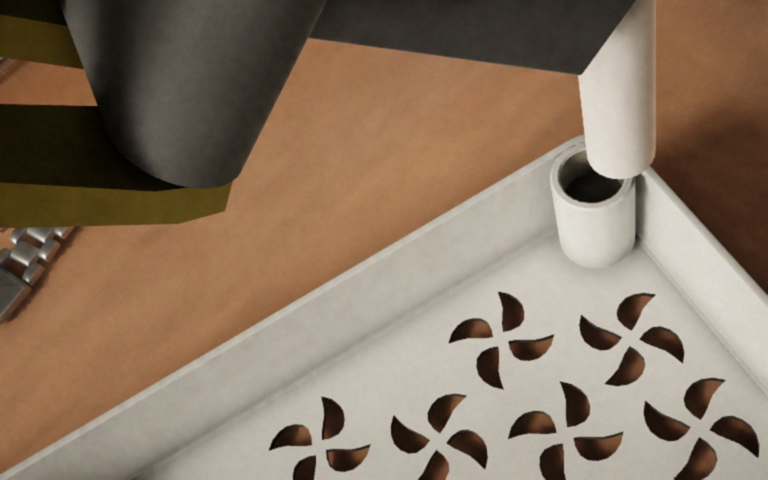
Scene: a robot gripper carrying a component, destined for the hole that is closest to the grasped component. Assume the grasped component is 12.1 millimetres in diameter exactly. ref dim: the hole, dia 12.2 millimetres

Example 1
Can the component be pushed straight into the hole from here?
No. Move the component 5.5 mm left and 1.4 mm to the far side. Then slide it straight in.
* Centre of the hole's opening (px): (592, 174)
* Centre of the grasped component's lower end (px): (620, 152)
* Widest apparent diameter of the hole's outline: 65 px
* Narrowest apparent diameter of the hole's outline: 53 px
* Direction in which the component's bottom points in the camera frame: [0.25, 0.49, 0.83]
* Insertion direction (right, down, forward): [0.24, 0.48, 0.84]
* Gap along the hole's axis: 8.8 mm
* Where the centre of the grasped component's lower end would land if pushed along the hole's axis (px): (621, 178)
